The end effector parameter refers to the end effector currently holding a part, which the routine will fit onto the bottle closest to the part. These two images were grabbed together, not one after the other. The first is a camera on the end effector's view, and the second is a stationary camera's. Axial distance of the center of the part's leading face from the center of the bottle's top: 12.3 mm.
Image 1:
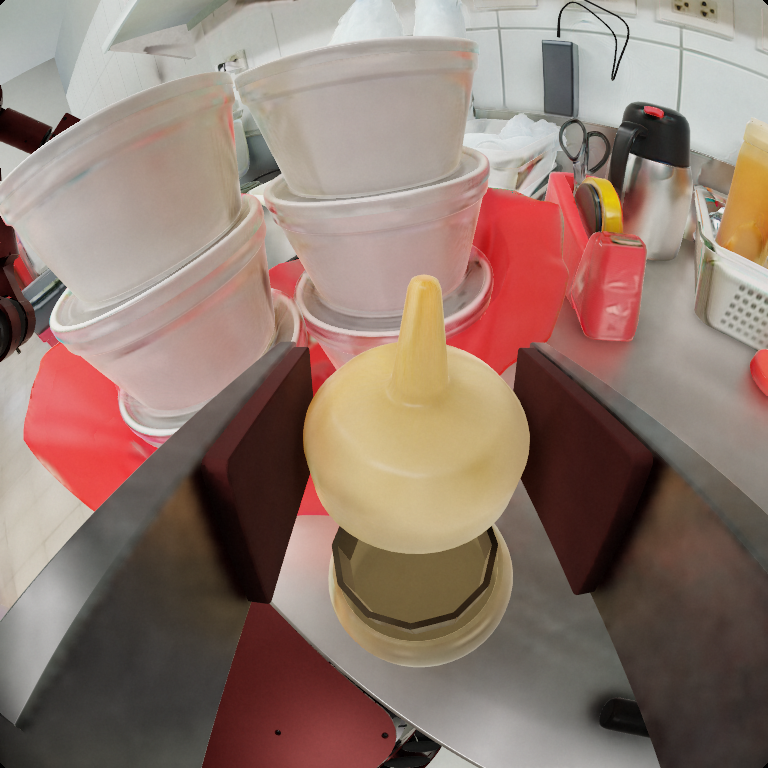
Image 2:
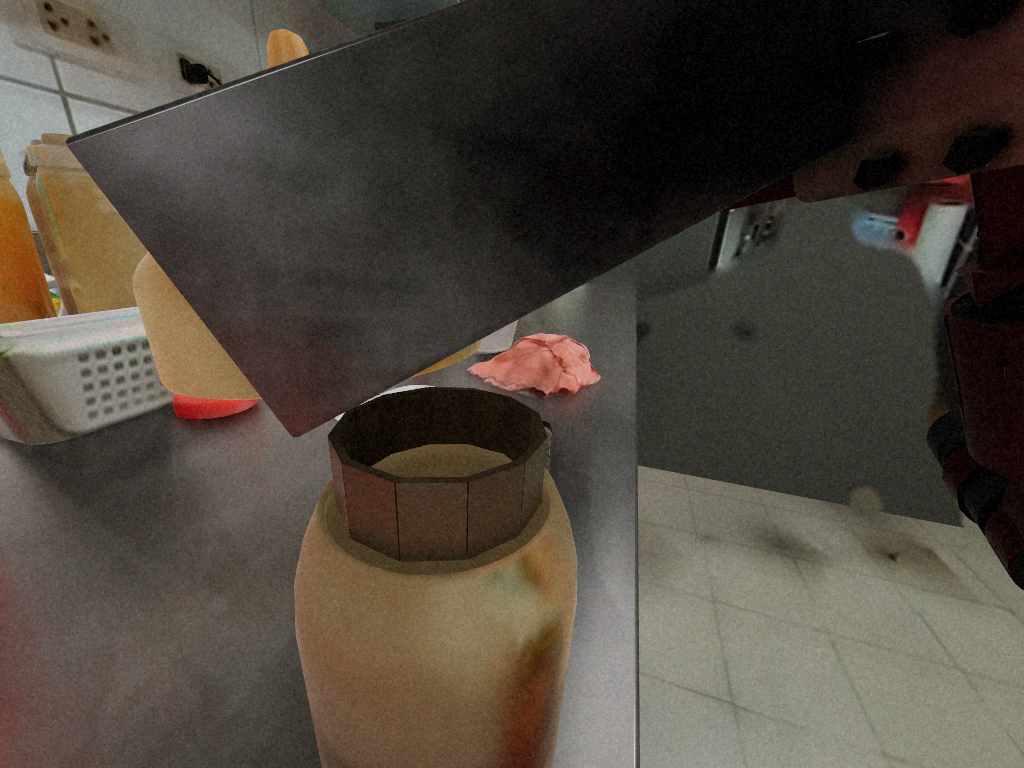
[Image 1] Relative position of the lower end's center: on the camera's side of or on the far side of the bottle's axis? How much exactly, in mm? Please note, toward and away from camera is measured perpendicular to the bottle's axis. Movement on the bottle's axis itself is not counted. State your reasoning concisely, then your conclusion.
Image 1: lower end at (414, 460), bottle at (413, 546)
Image 2: lower end at (344, 358), bottle at (442, 423)
Let g be the gap along the axis, d the offset away from image 1's camera, and s the offset to the right in image 1
s ≈ 3.5 mm
In image 1 it looks 17.3 mm out along the axis: 0.31 g + 0.95 d - 0.06 s = 17.3
In image 2 it looks 10.2 mm out along the axis: 0.9 g - 0.16 d + 0.42 s = 10.2
Solving: g = 12.3 mm, d = 14.4 mm
Answer: far side, 14.4 mm
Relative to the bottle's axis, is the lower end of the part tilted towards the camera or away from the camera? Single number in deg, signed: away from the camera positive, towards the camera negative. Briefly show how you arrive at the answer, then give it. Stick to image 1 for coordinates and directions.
Lower end at (414, 460)
30 mm back along its center line: (421, 344)
If it were straight, that would be at (399, 355)
The difference has a component of 7.9 px away from the camera
At about 4.53 px/mm, that's 7.9 / 4.53 = 1.7 mm
Its top leans asin(1.7 / 30) = 3° that way, so its lower end points towards the camera
Answer: -3
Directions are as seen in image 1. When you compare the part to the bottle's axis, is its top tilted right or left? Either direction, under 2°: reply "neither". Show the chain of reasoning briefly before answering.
Lower end at (414, 460)
30 mm back along its center line: (421, 344)
If it were straight, that would be at (399, 355)
The difference has a component of 25.0 px right
At about 6.72 px/mm, that's 25.0 / 6.72 = 3.7 mm
Its top leans asin(3.7 / 30) = 7° that way, so its lower end points left
Answer: right
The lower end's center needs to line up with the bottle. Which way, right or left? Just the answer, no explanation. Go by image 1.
left
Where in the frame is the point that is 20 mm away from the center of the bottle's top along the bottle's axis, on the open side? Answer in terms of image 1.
(405, 512)
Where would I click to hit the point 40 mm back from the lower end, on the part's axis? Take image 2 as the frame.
(287, 45)
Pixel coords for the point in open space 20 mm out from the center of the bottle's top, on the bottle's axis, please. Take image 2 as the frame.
(441, 308)
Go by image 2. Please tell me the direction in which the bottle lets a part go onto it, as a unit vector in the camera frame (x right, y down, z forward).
[-0.05, 0.94, 0.35]
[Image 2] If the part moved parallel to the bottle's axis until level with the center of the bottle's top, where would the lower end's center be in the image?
(351, 430)
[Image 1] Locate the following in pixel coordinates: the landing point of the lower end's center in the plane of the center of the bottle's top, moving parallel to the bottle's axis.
(418, 487)
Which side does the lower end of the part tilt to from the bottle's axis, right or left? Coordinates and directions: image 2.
right
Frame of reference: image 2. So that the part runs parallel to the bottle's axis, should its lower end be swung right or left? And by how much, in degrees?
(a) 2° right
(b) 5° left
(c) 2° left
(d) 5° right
b
